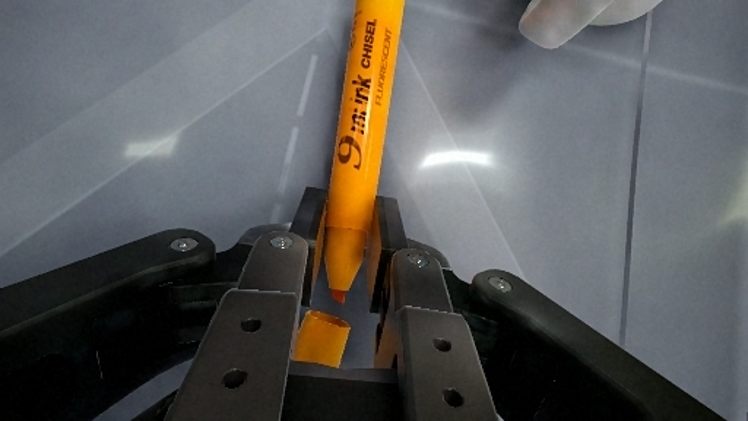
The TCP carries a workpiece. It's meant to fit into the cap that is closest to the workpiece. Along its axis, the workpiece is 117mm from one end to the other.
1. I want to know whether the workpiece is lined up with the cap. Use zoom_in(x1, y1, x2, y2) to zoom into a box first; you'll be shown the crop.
zoom_in(280, 220, 440, 380)
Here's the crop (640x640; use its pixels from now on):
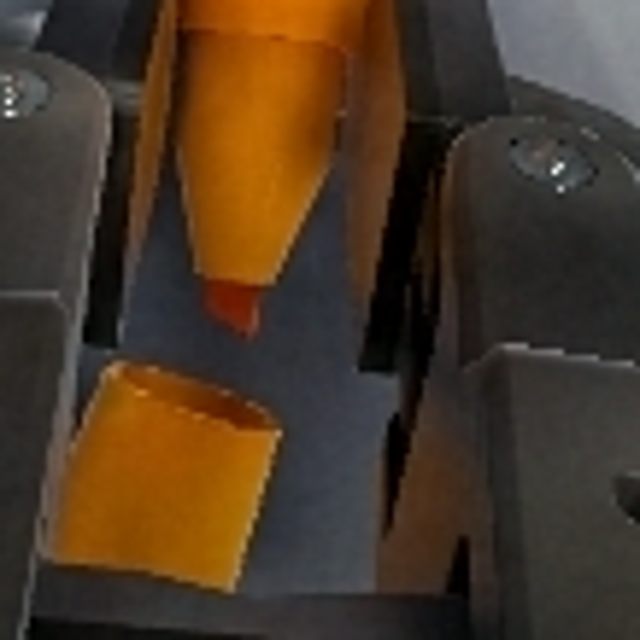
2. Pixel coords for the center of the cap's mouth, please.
(194, 395)
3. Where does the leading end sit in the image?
(233, 335)
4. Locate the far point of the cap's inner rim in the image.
(199, 382)
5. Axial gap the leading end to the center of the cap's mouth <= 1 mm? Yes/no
no
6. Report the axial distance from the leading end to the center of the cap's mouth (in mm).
5.8
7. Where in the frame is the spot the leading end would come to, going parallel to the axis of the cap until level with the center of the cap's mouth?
(210, 399)
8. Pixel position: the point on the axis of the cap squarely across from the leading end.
(217, 330)
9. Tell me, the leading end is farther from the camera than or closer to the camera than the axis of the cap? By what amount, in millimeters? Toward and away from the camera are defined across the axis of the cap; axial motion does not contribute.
Can't tell exactly from this view: probably between 9.0 mm closer and 3.0 mm farther. A closer look or another angle would help.
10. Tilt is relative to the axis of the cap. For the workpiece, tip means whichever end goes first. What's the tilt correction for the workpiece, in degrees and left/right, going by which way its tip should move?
12° left
